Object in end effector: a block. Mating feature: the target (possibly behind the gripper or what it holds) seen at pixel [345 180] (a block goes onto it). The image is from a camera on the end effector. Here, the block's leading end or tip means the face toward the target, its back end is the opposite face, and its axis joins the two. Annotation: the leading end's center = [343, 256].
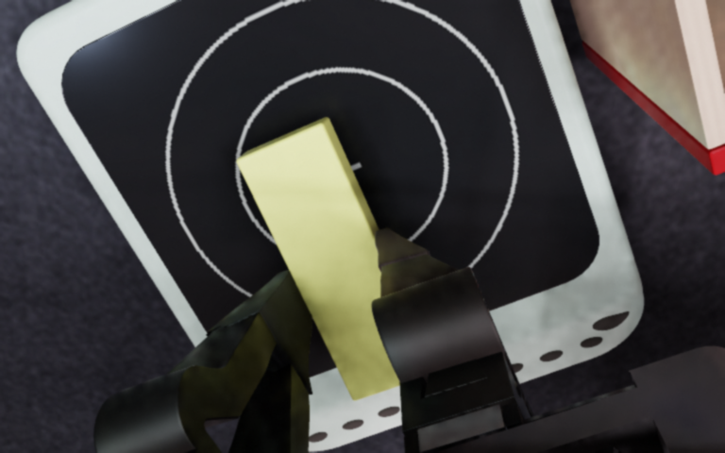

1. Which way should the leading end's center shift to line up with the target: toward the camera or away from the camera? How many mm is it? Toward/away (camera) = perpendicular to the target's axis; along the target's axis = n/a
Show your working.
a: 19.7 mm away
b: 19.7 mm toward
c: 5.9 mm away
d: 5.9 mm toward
Leading end at [343, 256], target at [345, 180]
Gap along the axis ≈ 10.7 mm
Pushed straight on, it lands at [344, 241]
Its miss has a component of 60.5 px away from the camera
Scale that way ≈ 3.07 px/mm
Offset = 60.5 / 3.07 = 19.7 mm
=> b

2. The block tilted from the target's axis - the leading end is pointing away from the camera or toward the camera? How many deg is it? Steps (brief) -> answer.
If it were straight, the block would be seen about 27° from end-on
It's seen about 21° from end-on
Its back end leans 27 - 21 = 6° toward the camera, so its leading end points away from the camera
=> Away, 6 deg

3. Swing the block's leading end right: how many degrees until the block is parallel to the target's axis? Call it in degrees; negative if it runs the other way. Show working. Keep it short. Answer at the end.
Leading end at [343, 256]
10 mm back along its center line: [339, 268]
If it were straight, that would be at [342, 272]
The difference has a component of 3.3 px left
At about 3.58 px/mm, that's 3.3 / 3.58 = 0.9 mm
Its back end leans asin(0.9 / 10) = 5° that way, so its leading end points right
=> -5
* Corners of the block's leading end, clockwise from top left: [245, 151], [328, 115], [436, 355], [357, 382]
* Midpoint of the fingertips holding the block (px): [343, 260]
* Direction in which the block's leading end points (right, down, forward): [0.09, -0.30, 0.95]
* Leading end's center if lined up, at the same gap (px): [344, 193]
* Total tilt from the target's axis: 8 deg
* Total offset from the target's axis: 19.8 mm
